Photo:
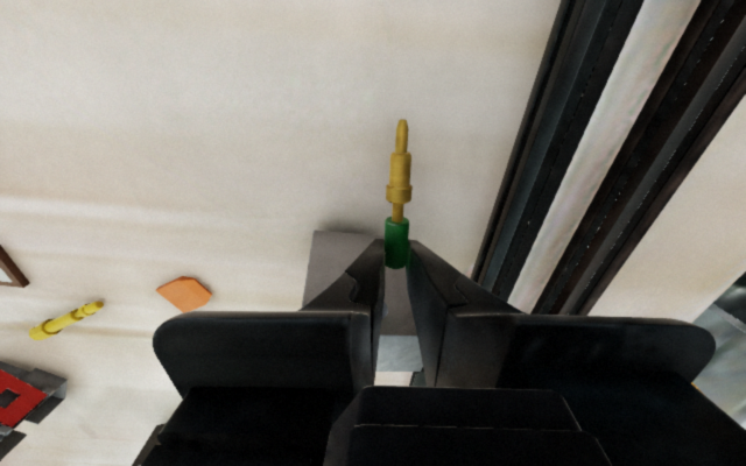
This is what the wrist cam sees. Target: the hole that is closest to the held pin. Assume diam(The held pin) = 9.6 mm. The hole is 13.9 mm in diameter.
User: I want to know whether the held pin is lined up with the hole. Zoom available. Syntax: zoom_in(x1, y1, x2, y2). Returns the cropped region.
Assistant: zoom_in(270, 150, 490, 370)
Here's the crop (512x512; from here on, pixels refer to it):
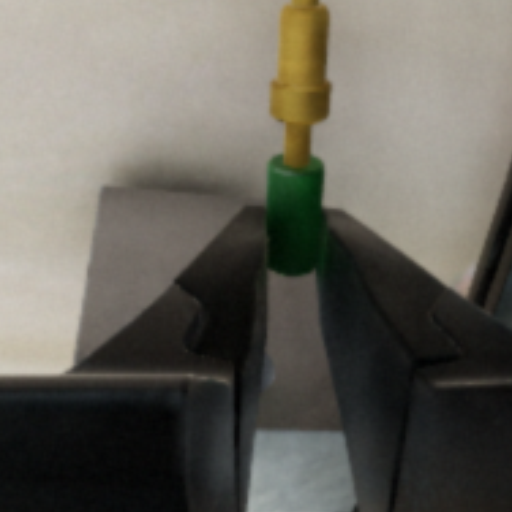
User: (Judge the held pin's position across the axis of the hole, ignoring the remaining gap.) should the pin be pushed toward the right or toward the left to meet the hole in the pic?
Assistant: toward the left
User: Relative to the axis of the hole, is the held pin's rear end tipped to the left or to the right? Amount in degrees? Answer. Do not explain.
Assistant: Left, 10°
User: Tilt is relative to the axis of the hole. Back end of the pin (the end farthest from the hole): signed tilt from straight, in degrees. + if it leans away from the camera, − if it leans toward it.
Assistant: 5°
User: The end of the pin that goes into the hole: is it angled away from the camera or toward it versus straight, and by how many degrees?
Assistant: Toward the camera, 5°
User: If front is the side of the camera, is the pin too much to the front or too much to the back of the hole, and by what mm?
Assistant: Too much to the back, 6.3 mm.
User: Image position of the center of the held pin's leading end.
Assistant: (290, 263)
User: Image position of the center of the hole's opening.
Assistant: (239, 366)
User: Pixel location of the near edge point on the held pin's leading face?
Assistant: (286, 278)
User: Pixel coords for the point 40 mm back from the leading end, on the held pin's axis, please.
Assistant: (303, 41)
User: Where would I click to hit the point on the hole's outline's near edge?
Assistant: (230, 394)
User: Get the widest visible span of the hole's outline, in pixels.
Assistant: 73 px
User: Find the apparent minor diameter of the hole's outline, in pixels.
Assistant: 55 px
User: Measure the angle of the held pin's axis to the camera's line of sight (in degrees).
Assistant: 58°
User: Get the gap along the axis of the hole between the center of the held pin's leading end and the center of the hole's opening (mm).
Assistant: 22.3 mm
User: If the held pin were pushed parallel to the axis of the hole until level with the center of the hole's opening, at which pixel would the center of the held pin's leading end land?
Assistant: (266, 349)
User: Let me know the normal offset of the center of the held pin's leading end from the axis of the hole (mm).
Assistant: 7.6 mm
